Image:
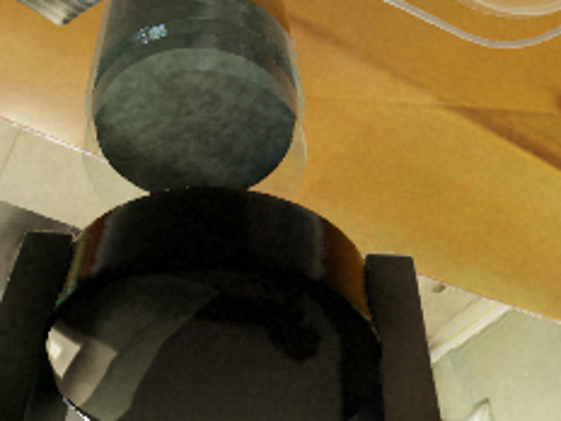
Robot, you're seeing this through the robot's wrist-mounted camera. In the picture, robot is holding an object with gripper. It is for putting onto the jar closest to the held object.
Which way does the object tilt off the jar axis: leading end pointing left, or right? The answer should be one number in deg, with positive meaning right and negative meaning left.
4

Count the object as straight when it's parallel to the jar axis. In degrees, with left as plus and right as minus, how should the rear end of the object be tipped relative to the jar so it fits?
-4°

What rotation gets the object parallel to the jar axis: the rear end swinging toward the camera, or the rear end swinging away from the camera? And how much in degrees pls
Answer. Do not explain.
6° away

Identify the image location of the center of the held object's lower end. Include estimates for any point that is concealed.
(214, 306)

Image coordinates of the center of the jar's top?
(194, 131)

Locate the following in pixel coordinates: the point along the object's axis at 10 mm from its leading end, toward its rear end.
(210, 363)

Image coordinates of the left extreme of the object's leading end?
(61, 297)

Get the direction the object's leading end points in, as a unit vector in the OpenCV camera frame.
[0.09, -0.54, 0.84]

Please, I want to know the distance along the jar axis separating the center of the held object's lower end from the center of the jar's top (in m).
0.0383

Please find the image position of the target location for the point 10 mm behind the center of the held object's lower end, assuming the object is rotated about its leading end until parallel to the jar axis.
(216, 367)

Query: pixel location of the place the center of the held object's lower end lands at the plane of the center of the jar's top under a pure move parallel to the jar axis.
(210, 131)
